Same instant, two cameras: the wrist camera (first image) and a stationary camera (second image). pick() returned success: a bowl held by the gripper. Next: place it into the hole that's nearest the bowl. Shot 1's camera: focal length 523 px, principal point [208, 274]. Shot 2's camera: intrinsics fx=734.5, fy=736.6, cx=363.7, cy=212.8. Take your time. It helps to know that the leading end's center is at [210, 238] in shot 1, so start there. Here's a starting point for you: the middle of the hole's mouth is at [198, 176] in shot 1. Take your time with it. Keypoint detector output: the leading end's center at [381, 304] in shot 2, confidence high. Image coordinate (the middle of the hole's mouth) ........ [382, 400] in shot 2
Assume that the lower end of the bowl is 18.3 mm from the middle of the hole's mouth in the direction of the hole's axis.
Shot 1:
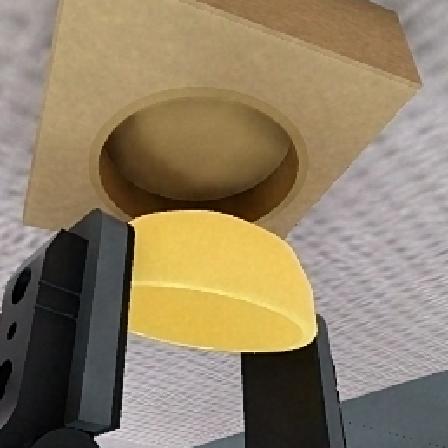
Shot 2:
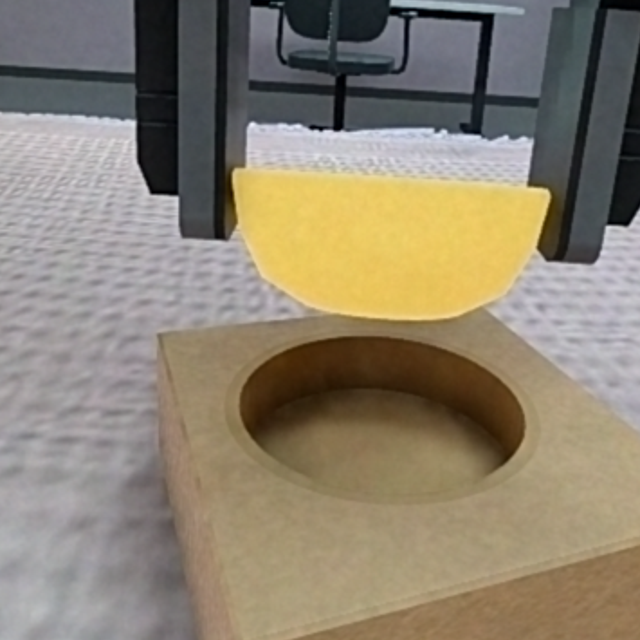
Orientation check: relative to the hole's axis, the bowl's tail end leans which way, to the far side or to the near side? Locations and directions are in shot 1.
far side
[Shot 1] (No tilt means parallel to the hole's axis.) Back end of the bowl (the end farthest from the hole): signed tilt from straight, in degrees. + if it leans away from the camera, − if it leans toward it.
11°
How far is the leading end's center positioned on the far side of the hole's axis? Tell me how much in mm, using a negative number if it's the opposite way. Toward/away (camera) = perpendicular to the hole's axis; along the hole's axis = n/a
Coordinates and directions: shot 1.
0
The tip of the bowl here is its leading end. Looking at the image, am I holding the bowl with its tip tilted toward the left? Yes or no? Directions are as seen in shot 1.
No
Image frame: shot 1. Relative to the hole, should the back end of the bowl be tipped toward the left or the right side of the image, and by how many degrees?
Toward the right side, 11 degrees
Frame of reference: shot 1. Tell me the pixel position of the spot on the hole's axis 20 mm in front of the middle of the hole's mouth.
[200, 245]
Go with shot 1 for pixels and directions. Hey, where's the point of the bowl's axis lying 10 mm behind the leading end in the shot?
[203, 279]
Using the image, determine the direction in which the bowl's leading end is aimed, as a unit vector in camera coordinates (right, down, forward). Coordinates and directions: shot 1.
[0.15, -0.93, 0.35]
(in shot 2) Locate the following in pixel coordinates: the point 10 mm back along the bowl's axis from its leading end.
[385, 241]
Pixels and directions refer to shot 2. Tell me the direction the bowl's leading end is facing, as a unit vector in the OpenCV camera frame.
[-0.07, 1.00, 0.04]
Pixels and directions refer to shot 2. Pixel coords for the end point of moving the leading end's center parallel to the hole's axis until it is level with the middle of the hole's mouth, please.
[373, 405]
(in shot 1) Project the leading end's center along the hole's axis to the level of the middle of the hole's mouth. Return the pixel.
[207, 175]
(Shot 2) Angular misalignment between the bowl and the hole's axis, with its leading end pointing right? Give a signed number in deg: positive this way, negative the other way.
1
